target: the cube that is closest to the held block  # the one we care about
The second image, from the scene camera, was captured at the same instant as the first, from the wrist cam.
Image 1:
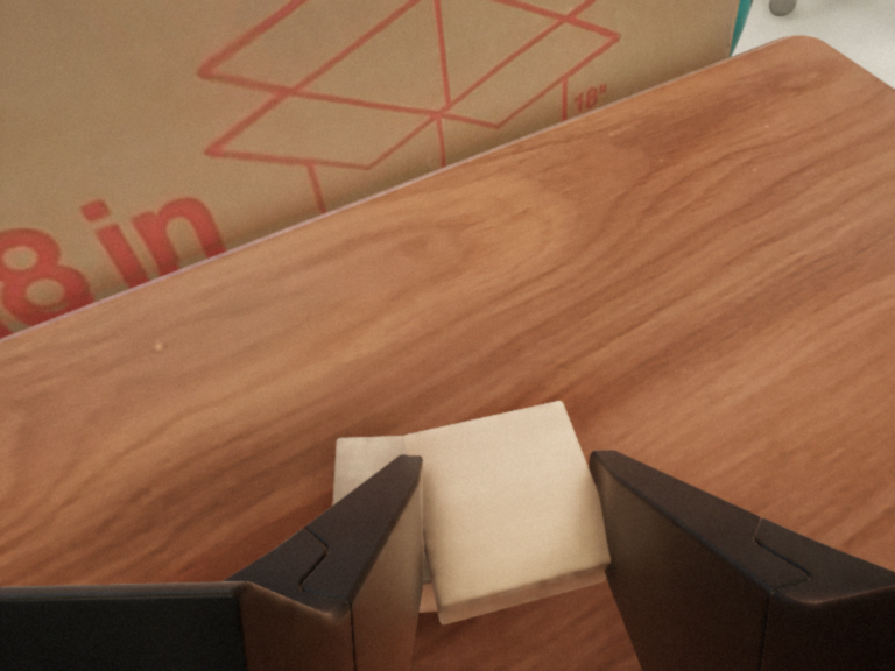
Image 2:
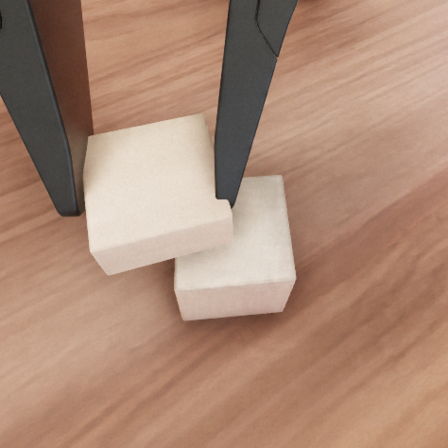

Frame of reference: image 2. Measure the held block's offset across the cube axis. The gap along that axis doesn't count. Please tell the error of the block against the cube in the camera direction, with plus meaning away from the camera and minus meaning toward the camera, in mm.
+7.3 mm

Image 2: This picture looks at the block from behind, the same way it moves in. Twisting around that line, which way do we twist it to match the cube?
Clockwise.

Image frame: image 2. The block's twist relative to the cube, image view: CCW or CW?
CCW

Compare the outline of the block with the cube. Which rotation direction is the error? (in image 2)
Counterclockwise

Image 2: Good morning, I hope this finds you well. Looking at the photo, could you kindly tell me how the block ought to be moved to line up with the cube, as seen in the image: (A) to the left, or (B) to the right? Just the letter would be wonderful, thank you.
B

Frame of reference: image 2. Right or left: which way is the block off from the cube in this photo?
It's off to the left.

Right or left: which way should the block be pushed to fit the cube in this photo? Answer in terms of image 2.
It should be pushed to the right.

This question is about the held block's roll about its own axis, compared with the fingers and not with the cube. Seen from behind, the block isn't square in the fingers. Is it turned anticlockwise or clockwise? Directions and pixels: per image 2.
anticlockwise
